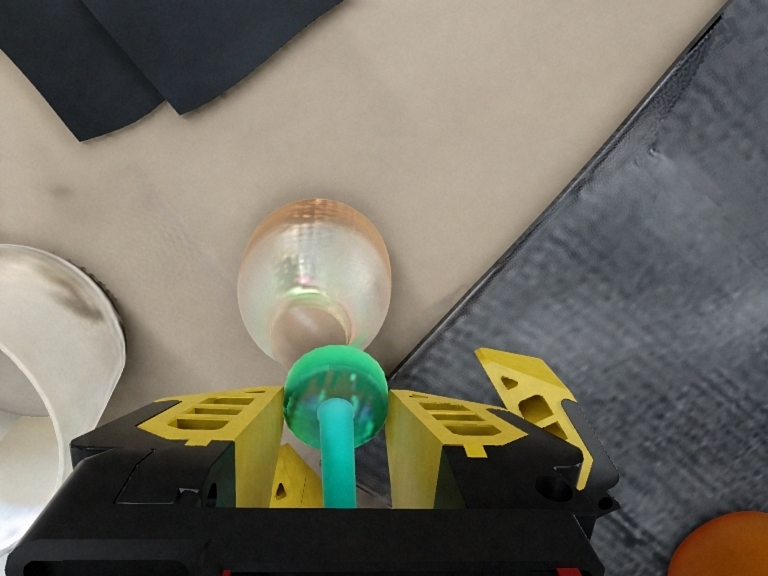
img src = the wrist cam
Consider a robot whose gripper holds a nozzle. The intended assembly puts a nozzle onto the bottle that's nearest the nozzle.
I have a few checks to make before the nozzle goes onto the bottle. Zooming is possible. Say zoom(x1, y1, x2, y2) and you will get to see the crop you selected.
zoom(210, 220, 500, 510)
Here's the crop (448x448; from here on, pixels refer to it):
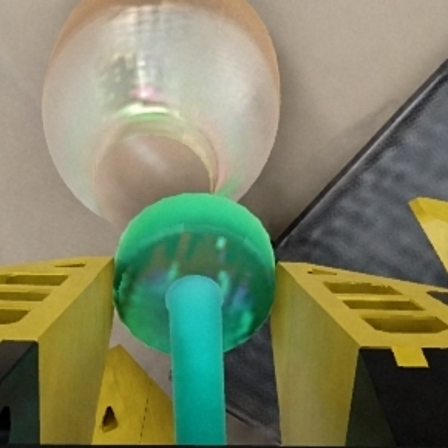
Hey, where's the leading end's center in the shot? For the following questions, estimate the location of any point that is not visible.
(195, 259)
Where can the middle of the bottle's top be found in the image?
(153, 188)
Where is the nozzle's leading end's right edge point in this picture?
(272, 261)
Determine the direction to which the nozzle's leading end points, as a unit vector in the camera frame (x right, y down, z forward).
[-0.08, -0.39, 0.92]
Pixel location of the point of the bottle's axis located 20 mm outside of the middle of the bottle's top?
(148, 235)
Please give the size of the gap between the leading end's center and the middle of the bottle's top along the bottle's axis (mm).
8.6
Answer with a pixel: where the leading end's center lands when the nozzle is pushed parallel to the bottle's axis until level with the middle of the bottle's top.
(194, 238)
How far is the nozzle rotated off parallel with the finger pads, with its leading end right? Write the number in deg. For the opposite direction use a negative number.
-0.2
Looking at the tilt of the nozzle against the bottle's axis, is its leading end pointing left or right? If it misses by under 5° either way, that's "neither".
neither
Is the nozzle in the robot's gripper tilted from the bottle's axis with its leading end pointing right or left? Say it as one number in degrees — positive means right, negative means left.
0.9
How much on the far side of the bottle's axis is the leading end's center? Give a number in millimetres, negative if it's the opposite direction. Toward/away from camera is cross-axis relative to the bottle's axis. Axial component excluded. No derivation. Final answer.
11.6
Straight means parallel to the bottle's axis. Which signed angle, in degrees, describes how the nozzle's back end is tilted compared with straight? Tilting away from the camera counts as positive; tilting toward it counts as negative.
+4.3°
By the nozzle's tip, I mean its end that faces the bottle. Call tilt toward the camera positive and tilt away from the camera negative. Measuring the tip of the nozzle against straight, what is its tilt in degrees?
+4.3°
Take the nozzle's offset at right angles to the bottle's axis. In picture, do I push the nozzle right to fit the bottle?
No
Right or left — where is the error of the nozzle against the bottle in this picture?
Right
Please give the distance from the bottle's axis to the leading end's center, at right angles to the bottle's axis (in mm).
14.8
